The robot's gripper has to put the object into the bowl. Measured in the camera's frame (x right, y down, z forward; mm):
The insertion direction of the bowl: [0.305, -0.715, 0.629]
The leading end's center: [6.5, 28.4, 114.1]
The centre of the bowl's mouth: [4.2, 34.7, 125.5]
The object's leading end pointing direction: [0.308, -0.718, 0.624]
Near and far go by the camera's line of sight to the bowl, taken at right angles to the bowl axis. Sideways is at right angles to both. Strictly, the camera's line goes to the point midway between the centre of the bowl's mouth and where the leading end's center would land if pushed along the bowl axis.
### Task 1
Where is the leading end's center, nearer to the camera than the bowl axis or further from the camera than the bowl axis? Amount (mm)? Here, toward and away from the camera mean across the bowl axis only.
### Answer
Nearer, 13.0 mm

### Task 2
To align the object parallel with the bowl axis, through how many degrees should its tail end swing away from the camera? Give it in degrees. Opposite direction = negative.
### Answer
0

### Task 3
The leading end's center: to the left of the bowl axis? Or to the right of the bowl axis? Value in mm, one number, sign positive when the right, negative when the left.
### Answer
1.6
